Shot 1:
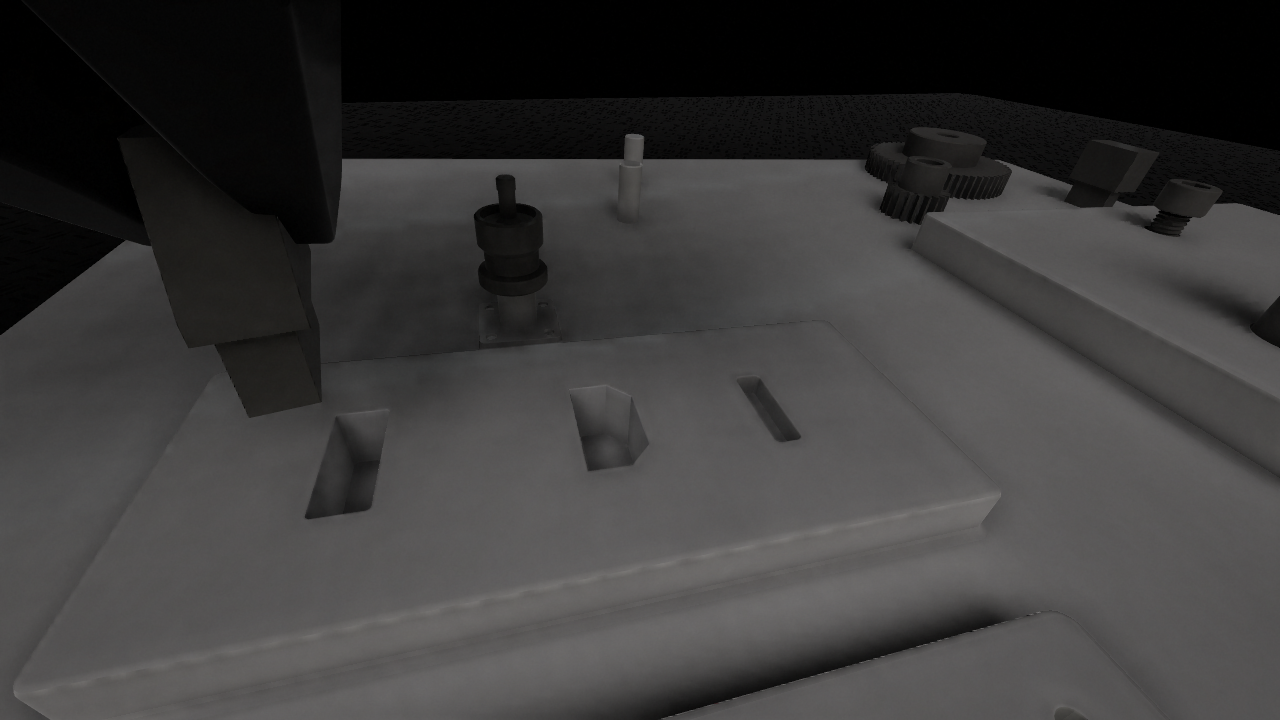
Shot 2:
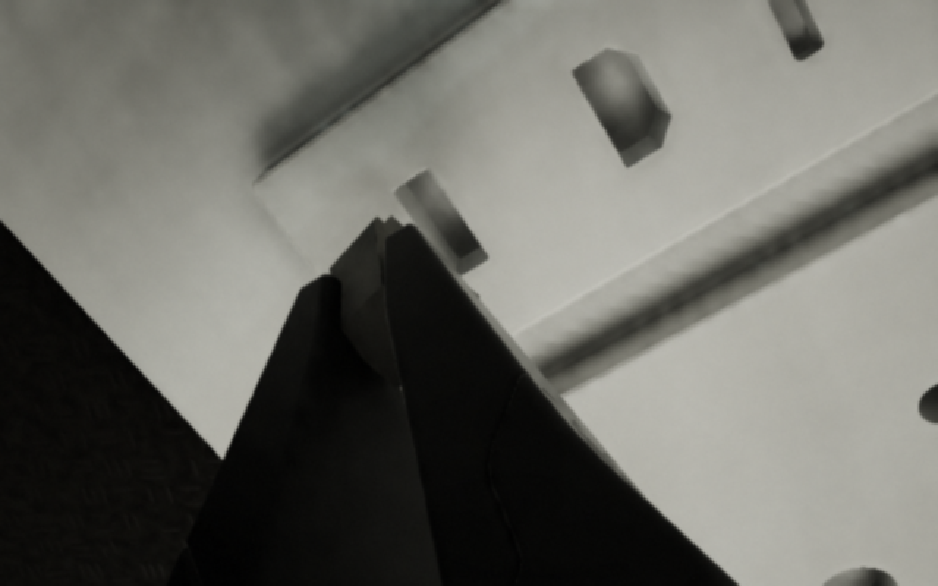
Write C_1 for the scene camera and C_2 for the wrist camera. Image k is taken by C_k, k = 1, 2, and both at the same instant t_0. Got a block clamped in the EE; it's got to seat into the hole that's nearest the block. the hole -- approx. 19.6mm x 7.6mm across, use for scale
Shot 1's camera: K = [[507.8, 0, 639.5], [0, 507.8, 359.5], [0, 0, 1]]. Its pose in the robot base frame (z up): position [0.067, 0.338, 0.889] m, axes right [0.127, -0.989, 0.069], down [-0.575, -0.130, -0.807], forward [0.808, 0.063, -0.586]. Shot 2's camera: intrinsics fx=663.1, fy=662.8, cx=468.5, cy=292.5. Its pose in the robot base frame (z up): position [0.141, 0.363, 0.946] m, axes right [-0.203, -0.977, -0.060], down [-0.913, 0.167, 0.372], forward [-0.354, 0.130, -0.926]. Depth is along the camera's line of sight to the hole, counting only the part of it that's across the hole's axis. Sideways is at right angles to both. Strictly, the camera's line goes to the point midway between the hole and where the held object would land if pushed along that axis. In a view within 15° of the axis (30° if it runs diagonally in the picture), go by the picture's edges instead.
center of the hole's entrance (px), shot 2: (441, 225)
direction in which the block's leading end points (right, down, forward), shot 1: [-0.06, 0.84, 0.55]
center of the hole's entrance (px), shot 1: (351, 457)
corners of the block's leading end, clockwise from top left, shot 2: (391, 215), (480, 296), (452, 324), (363, 245)
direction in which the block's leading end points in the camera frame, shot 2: [0.09, -0.33, 0.94]
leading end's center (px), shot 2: (422, 271)
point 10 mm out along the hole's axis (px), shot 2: (435, 242)
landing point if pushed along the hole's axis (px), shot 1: (331, 466)
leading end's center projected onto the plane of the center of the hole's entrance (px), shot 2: (434, 237)
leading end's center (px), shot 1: (288, 364)
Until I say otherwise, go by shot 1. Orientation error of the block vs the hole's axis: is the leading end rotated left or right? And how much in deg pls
left, 1°
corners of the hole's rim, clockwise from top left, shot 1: (336, 414), (389, 408), (370, 508), (303, 519)
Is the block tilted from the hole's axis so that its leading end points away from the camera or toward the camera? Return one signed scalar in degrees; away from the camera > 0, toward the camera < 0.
-3
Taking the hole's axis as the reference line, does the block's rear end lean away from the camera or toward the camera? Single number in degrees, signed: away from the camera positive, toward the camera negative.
3
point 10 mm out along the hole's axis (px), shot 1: (331, 403)
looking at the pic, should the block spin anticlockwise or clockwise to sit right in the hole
clockwise
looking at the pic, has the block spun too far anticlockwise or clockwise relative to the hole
anticlockwise
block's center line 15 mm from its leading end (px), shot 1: (241, 242)
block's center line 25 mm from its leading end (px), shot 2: (390, 334)
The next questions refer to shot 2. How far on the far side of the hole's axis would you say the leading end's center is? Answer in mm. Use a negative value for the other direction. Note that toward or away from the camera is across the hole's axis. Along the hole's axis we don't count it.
2.6
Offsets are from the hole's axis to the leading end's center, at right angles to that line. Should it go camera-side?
Yes.
